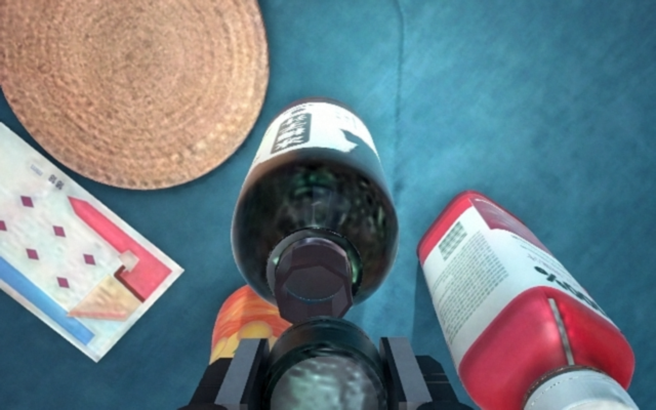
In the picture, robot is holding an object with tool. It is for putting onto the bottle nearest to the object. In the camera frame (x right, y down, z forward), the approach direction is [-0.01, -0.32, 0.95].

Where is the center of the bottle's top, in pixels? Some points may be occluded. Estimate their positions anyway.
(313, 297)
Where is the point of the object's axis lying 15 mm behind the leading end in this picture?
(324, 399)
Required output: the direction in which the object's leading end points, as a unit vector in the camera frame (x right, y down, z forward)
[-0.01, -0.16, 0.99]
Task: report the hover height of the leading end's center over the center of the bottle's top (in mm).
31.2 mm
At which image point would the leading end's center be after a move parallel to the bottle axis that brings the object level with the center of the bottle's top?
(323, 310)
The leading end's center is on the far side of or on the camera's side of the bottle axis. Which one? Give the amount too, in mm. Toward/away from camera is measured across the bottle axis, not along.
Far side, 4.3 mm
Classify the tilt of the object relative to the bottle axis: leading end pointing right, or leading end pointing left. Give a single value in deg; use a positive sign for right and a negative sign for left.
0
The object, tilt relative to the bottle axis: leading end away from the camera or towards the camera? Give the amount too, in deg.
Away, 9°
